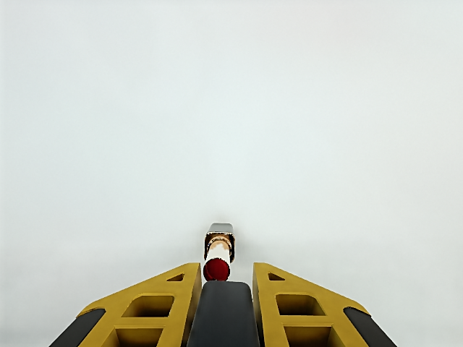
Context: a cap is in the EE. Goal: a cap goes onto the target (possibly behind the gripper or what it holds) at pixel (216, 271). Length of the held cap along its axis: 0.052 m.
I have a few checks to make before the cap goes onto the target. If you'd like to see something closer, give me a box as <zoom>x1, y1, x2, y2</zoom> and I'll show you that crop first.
<zoom>140, 210, 260, 330</zoom>
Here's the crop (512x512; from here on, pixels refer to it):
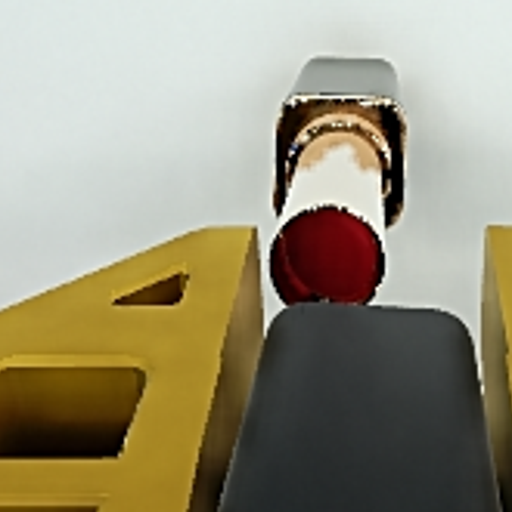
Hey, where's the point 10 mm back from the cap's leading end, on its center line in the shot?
(361, 491)
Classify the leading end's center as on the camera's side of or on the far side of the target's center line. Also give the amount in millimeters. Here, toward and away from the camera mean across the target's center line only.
far side, 7.5 mm
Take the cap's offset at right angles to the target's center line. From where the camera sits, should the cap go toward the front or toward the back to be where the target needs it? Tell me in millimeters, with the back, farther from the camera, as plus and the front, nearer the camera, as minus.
-7.5 mm
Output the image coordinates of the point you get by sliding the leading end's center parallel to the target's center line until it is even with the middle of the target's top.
(366, 364)
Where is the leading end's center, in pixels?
(365, 410)
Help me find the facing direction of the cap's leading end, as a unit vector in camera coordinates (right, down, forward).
[0.00, 0.02, 1.00]
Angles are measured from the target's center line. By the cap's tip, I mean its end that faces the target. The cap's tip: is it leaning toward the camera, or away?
toward
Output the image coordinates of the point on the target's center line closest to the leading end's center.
(322, 298)
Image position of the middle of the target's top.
(326, 263)
